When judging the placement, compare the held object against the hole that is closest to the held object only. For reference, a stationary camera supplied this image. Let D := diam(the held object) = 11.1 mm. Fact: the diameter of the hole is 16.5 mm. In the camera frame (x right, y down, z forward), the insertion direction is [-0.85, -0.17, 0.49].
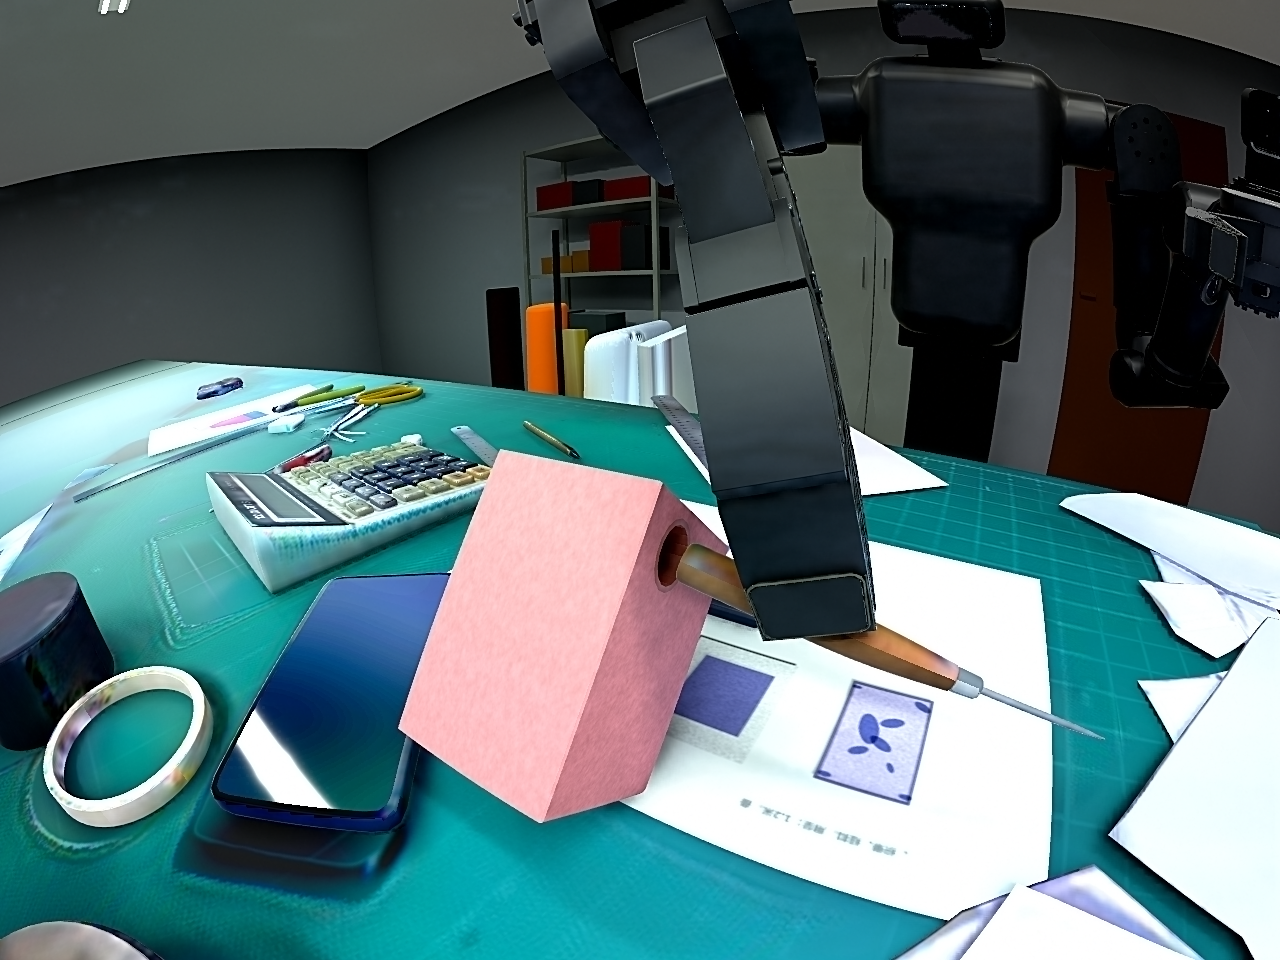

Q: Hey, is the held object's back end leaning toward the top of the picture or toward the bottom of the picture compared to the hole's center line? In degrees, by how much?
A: Down, 10 degrees
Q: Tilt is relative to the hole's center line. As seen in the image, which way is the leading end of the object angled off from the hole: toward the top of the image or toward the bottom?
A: top
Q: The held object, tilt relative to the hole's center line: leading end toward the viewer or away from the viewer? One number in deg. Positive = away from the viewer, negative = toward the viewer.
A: -12
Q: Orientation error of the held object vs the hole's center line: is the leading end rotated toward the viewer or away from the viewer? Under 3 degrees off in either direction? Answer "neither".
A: Toward
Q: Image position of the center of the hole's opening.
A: (673, 555)
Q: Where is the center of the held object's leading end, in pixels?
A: (683, 560)
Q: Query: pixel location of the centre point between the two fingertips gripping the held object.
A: (822, 619)
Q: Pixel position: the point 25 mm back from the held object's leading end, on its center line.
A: (771, 600)
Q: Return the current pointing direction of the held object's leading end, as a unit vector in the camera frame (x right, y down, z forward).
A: [-0.87, -0.38, 0.32]
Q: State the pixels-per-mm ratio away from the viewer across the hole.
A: 1.6
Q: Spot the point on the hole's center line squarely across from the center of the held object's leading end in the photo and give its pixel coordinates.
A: (684, 558)
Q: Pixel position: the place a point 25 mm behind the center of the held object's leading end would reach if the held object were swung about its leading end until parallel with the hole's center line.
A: (774, 583)
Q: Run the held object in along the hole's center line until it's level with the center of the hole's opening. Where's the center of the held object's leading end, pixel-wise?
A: (672, 557)
